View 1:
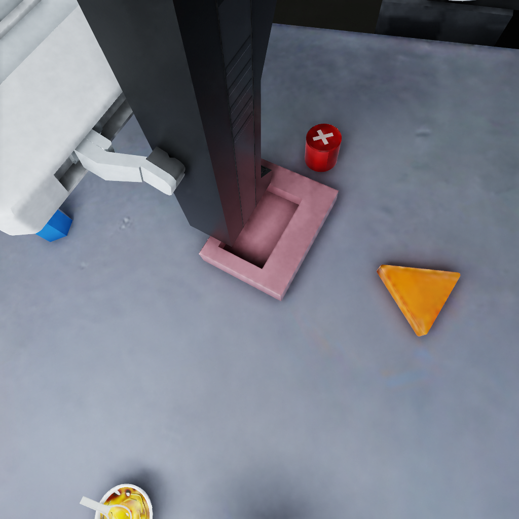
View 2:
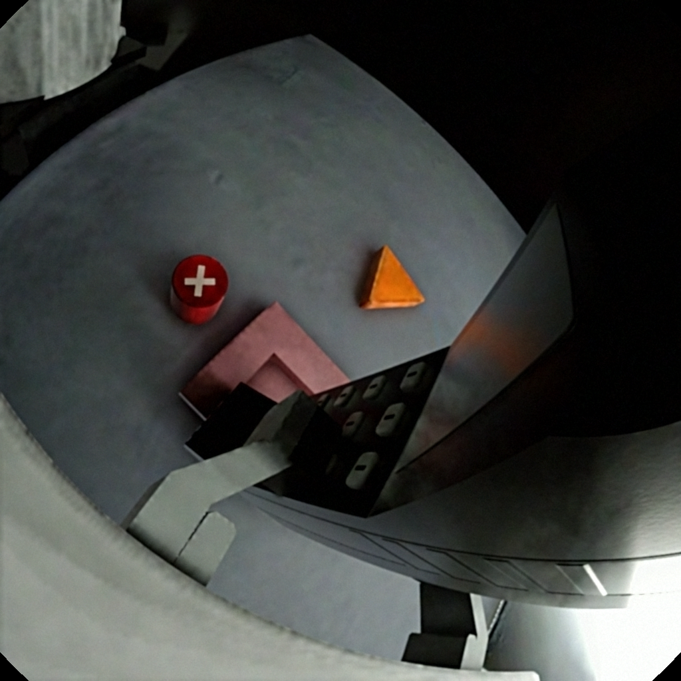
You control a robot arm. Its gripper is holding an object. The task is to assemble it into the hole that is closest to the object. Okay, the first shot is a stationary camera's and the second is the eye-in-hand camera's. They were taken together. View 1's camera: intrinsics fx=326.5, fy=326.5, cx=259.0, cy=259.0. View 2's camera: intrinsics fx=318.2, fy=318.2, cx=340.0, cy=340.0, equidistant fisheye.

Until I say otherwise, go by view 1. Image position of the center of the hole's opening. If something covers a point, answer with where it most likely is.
[260, 222]
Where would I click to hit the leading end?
[231, 203]
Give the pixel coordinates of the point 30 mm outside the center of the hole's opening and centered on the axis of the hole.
[257, 205]
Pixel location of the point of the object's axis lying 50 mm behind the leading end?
[225, 170]
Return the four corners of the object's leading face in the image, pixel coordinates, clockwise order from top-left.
[230, 163], [270, 182], [231, 247], [189, 225]
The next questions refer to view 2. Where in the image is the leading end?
[257, 460]
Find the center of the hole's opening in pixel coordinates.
[294, 422]
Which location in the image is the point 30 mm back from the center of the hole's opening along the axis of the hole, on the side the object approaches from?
[317, 421]
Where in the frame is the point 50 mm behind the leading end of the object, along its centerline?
[297, 463]
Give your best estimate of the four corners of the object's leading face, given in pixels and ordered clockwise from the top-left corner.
[233, 388], [323, 469], [284, 527], [182, 445]
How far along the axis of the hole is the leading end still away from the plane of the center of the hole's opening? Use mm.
3.4 mm
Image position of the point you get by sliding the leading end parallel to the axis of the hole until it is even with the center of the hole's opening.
[256, 460]
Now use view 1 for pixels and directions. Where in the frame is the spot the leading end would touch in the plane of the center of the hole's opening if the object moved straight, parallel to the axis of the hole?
[232, 205]
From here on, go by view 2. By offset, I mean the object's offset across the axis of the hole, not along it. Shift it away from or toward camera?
Away
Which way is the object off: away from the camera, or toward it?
toward
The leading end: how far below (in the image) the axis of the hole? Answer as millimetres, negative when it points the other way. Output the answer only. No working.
24.3
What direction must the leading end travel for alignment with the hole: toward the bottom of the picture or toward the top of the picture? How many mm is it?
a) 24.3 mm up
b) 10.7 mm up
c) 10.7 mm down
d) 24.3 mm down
a
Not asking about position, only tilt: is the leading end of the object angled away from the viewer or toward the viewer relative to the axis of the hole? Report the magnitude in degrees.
toward, 2°
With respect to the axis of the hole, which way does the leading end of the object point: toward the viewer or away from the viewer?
toward
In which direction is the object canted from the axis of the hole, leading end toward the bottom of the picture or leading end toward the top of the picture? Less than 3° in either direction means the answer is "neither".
down
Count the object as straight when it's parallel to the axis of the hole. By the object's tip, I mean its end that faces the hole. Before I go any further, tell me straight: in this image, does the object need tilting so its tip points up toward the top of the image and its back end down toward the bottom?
Yes
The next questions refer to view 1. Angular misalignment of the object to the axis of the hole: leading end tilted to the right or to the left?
left
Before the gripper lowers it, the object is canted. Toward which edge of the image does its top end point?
Right
